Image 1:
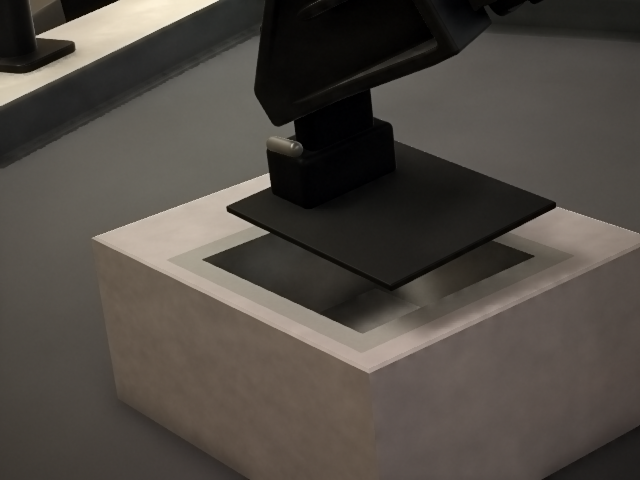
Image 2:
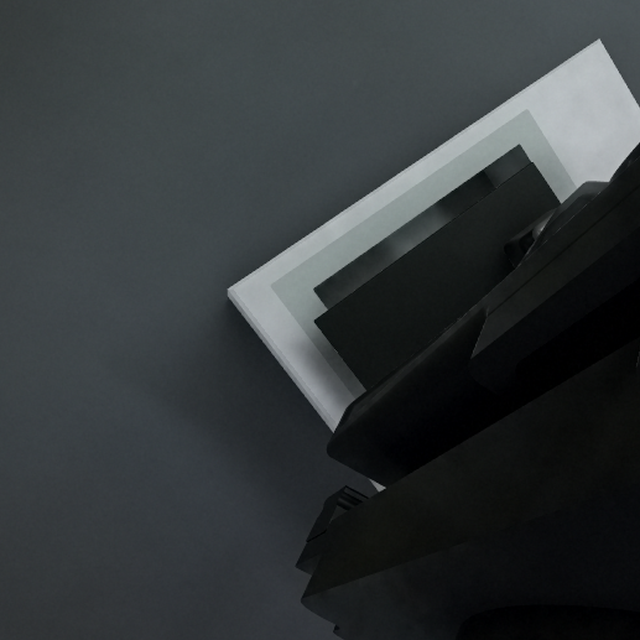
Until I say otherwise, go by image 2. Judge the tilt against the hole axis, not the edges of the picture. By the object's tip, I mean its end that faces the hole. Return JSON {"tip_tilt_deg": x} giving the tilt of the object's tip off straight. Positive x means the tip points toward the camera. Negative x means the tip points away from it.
{"tip_tilt_deg": -4.4}
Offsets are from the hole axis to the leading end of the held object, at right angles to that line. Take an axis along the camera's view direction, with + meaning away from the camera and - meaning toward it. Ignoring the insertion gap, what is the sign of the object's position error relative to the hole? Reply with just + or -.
-
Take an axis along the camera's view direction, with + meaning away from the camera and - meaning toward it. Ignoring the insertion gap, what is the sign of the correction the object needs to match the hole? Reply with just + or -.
+
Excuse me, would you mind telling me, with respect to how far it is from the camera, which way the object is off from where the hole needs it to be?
Too near the camera
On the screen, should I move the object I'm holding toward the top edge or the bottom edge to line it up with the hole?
top
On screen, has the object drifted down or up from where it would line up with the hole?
Down
